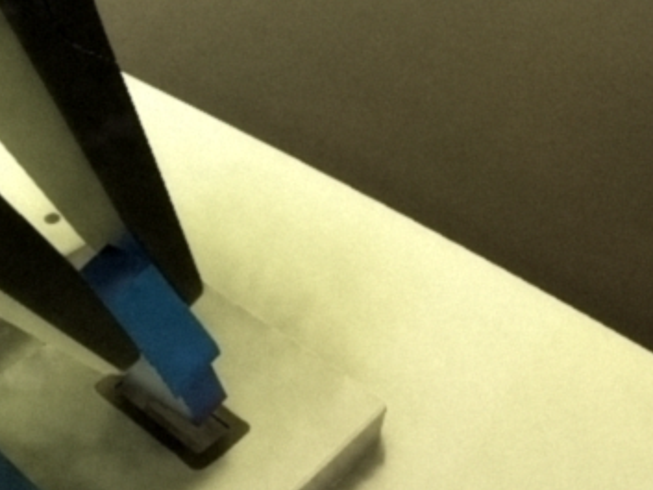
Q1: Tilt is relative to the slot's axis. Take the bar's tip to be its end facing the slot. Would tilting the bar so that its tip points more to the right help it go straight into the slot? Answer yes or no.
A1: no
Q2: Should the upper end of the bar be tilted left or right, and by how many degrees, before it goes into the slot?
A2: Right, 19.6 degrees
